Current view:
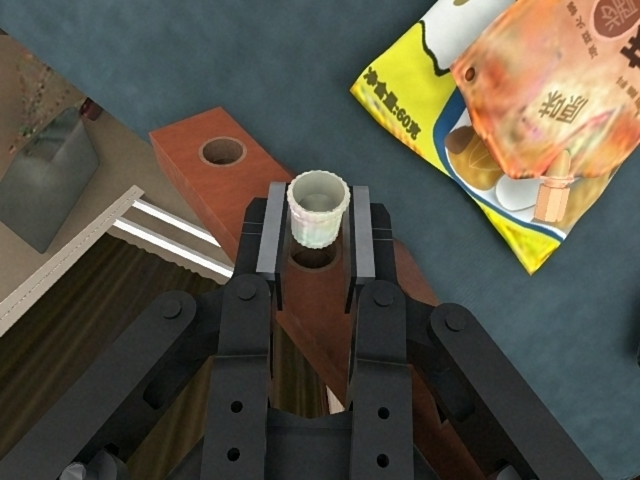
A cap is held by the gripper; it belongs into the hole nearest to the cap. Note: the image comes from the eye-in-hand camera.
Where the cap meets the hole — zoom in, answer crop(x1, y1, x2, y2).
crop(210, 160, 360, 310)
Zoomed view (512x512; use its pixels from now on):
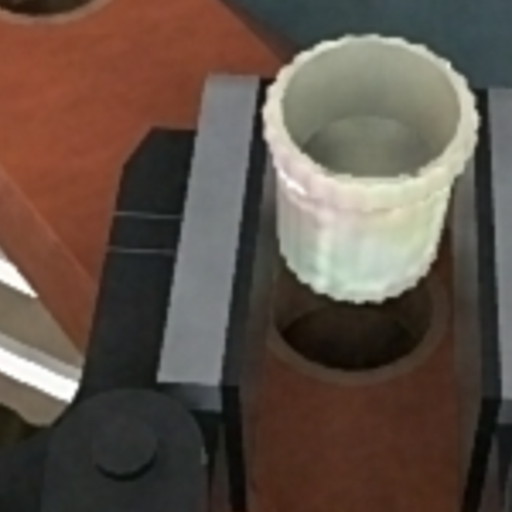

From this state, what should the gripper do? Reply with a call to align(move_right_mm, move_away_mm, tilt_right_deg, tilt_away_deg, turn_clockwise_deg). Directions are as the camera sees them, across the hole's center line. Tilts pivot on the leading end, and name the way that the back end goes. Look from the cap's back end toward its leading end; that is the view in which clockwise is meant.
align(-0.4, 1.7, 0, 3, 0)
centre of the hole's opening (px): (350, 304)
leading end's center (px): (357, 245)
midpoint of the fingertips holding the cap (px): (367, 195)
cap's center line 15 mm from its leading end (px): (361, 153)
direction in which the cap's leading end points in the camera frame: [-0.04, 0.57, 0.82]
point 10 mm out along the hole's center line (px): (353, 248)
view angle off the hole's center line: 36.9°
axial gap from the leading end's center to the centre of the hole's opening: 12.5 mm
